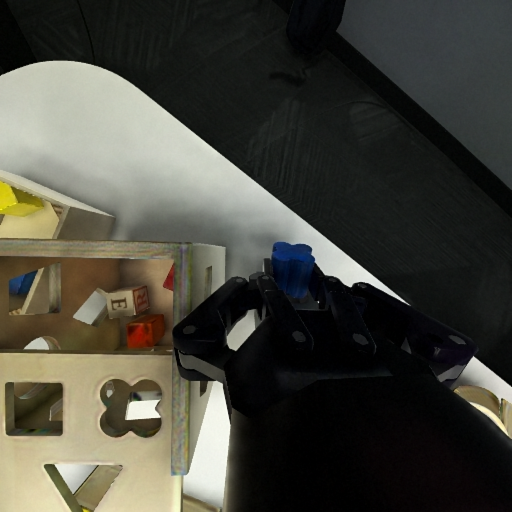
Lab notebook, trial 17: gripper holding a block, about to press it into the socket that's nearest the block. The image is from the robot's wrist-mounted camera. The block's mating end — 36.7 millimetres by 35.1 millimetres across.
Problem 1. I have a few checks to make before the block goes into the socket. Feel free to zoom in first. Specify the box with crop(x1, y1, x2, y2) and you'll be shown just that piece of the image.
crop(250, 210, 350, 310)
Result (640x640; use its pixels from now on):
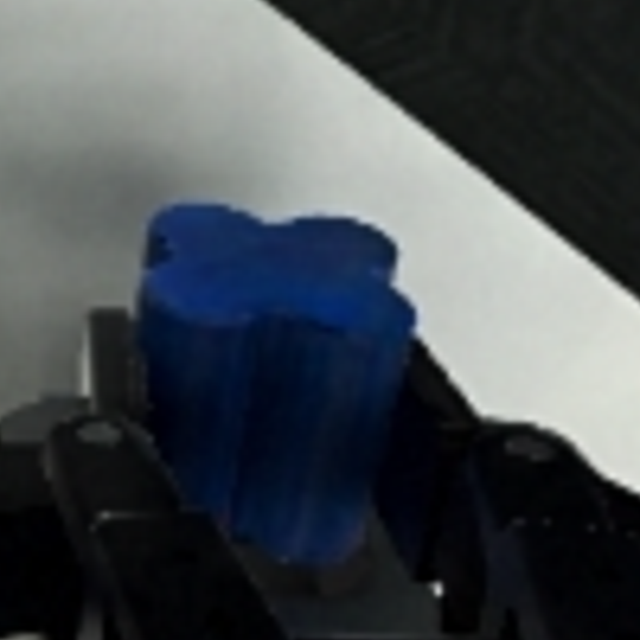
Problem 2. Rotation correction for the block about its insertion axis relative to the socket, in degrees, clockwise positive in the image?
-10
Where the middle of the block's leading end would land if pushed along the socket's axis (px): [231, 517]
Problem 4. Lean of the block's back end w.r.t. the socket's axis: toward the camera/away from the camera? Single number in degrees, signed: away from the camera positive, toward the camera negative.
-3
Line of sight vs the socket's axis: 53°
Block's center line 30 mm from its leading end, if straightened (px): [261, 315]
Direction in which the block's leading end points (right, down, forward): [-0.04, 0.86, 0.50]
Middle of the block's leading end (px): [236, 483]
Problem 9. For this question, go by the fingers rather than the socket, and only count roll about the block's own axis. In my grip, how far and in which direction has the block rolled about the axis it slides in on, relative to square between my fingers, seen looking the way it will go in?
7° clockwise
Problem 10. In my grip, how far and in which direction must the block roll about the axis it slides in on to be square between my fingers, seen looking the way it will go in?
7° counterclockwise
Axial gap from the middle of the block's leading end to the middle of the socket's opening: 7 mm
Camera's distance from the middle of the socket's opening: 18.5 cm
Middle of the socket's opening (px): [231, 515]
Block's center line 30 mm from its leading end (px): [262, 320]
